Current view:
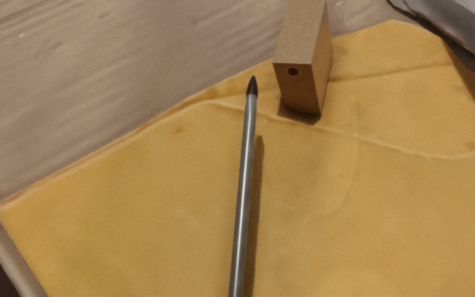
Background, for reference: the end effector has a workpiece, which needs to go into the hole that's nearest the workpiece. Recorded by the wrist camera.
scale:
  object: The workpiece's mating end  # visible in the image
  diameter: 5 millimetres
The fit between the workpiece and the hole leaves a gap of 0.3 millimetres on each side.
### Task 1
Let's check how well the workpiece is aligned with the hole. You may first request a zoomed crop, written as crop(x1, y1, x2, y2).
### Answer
crop(180, 0, 320, 140)
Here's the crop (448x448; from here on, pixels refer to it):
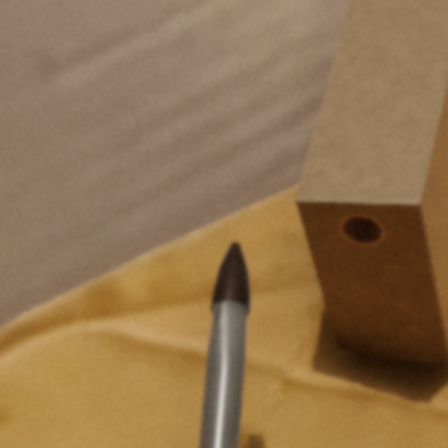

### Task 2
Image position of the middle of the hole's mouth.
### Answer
(362, 230)

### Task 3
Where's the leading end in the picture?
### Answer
(235, 244)

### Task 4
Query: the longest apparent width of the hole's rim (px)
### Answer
41

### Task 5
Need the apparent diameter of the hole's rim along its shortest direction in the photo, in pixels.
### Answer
25

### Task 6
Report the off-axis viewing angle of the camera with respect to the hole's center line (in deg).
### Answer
52

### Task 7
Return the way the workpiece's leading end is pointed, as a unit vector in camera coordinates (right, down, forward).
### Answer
[0.08, -0.91, 0.40]

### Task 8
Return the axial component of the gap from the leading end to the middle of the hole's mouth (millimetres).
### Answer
12

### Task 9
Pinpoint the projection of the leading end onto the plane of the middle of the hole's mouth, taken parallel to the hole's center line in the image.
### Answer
(256, 175)

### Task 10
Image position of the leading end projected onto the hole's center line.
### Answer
(344, 299)

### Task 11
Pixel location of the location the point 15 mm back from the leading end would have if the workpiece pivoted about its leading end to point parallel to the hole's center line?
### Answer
(208, 335)

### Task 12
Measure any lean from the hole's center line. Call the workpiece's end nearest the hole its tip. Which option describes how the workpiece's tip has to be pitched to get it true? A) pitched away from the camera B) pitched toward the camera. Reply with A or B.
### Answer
A

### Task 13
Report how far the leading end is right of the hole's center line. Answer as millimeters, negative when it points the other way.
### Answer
-16

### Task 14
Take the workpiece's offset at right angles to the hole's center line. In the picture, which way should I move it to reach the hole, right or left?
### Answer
right

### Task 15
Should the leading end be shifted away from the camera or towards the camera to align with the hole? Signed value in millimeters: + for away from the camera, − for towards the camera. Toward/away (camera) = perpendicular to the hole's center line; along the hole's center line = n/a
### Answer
+6

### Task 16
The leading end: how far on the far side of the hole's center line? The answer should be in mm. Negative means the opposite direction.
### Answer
-6

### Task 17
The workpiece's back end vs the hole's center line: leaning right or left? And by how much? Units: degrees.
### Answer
10° right

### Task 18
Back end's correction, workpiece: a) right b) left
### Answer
b
